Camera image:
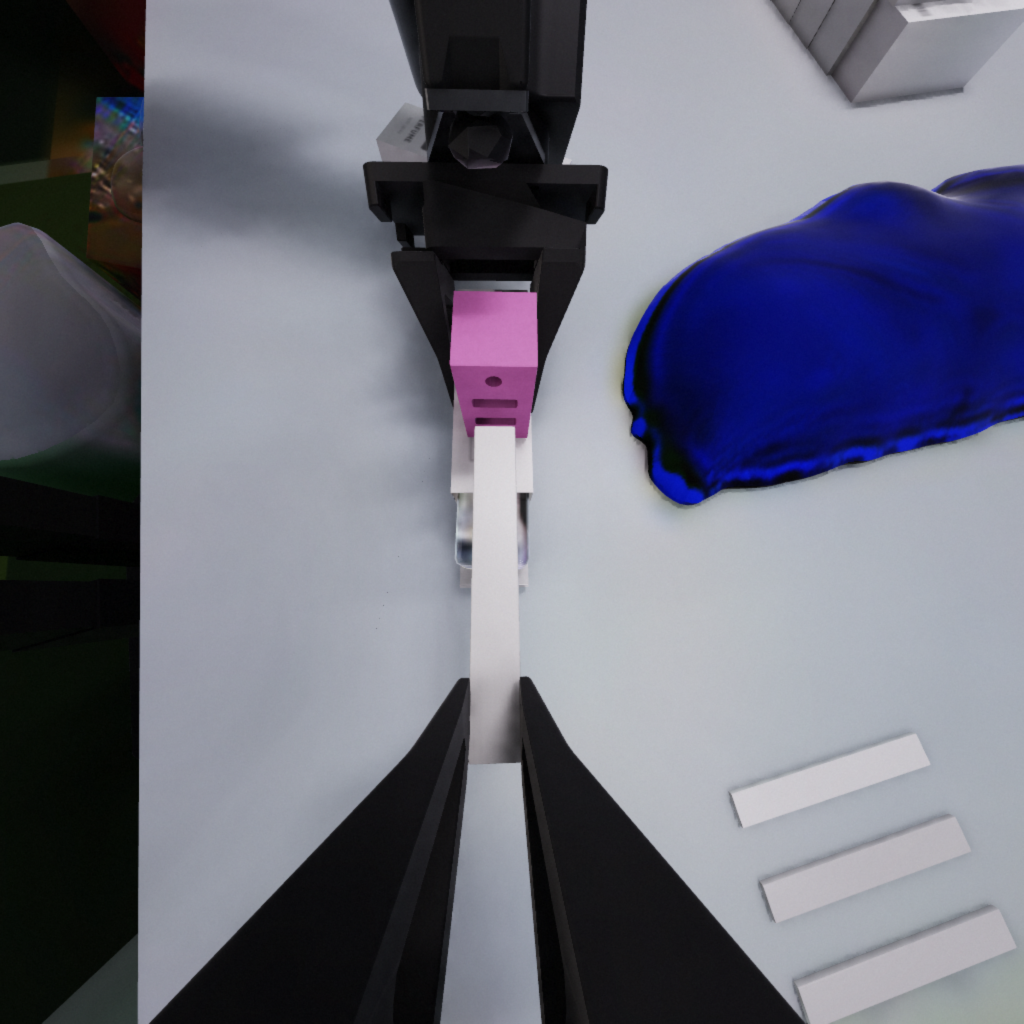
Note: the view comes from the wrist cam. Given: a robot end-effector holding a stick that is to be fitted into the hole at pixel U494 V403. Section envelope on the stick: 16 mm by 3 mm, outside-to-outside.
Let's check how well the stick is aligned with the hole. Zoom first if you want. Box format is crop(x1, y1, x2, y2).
crop(370, 320, 610, 560)
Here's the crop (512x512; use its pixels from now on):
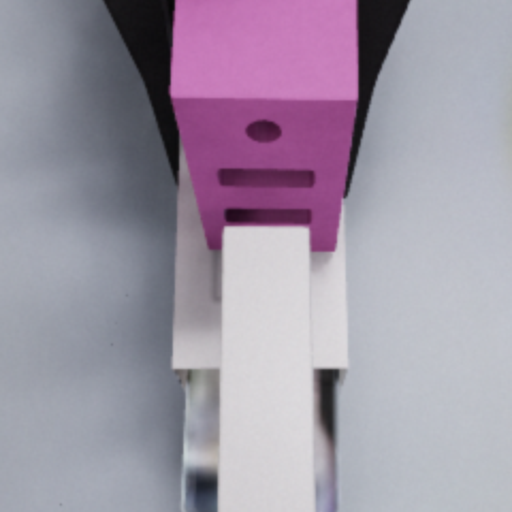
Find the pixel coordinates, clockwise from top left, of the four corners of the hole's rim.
(215, 168), (315, 169), (314, 187), (219, 186)
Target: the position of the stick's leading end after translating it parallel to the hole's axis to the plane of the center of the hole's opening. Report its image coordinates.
(267, 162)
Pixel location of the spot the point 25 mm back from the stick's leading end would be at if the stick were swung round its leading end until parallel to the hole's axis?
(264, 358)
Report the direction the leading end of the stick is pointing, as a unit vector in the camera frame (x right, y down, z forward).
[-0.02, -0.96, 0.30]
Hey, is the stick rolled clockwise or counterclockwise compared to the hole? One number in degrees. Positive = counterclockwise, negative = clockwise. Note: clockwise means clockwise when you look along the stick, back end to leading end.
-1
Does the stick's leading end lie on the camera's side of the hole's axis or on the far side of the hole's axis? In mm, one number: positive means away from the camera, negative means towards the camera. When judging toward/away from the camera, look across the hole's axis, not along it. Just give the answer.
-6
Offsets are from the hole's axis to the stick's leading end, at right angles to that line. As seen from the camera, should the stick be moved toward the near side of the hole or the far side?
far
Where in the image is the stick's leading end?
(266, 230)
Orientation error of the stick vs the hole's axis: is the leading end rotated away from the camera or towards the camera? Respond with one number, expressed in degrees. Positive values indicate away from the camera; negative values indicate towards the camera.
4
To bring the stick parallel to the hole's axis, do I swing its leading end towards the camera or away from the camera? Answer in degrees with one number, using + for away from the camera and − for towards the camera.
-4
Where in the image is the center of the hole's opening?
(266, 178)
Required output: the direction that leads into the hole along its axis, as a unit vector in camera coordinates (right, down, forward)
[0.00, -0.97, 0.23]
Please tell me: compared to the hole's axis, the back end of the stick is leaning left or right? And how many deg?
Right, 1°
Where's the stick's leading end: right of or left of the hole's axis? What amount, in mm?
0 mm
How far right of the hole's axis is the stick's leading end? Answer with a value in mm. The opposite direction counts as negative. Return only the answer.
0
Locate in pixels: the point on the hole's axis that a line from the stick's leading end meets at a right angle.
(265, 244)
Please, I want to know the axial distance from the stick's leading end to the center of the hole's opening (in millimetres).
14 mm
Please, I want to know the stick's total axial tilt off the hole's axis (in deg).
4°
